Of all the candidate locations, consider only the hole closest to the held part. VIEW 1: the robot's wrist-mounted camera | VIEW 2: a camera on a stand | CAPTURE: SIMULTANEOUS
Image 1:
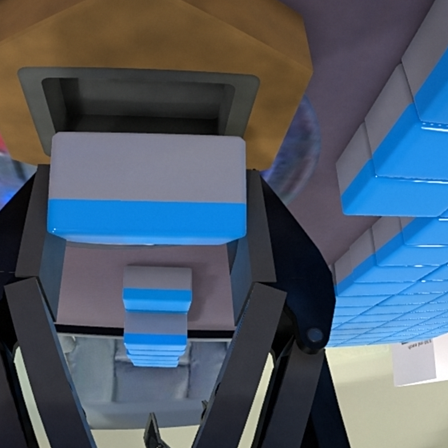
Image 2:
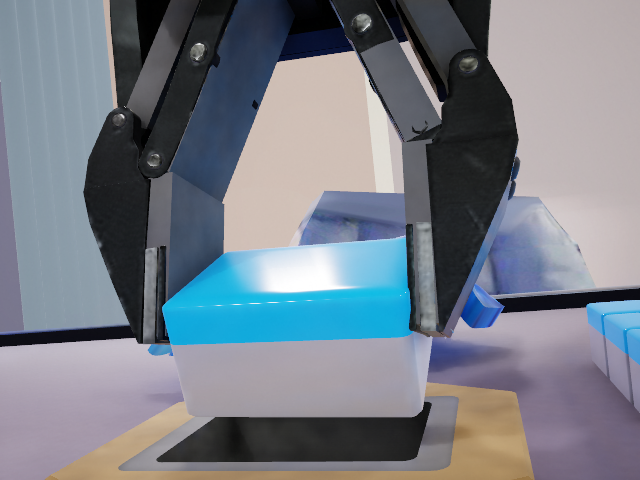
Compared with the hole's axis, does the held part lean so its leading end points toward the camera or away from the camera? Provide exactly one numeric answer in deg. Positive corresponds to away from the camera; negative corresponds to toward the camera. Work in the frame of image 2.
16
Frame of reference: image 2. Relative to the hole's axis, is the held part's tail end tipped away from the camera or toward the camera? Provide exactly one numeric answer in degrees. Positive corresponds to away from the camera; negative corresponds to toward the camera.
-16
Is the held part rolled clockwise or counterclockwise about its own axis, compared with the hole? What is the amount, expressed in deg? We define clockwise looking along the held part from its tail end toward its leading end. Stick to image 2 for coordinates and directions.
1° clockwise
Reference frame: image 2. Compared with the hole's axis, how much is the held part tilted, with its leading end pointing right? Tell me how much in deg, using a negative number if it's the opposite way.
4
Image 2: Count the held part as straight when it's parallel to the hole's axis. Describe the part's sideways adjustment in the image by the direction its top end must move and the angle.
Right, 4°
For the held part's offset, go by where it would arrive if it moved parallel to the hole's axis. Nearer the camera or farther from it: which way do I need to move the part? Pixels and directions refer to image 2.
Nearer the camera.
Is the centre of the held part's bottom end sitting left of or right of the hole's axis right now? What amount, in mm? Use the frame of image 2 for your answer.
4.3 mm right
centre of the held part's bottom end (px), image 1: (148, 149)
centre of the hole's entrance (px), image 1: (138, 120)
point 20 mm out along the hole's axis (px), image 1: (134, 177)
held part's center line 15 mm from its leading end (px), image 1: (147, 200)
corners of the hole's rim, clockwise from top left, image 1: (39, 77), (236, 84), (218, 157), (61, 151)
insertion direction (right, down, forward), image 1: [0.01, -0.89, 0.45]
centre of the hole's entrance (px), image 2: (304, 429)
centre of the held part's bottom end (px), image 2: (317, 375)
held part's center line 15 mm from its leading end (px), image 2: (307, 316)
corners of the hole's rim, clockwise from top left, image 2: (150, 462), (229, 407), (432, 401), (415, 461)
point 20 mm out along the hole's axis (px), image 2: (295, 342)
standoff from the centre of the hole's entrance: 11.8 mm
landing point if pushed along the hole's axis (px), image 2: (323, 425)
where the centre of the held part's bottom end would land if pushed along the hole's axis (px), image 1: (150, 117)
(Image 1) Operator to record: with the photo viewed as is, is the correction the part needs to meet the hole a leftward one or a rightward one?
Leftward
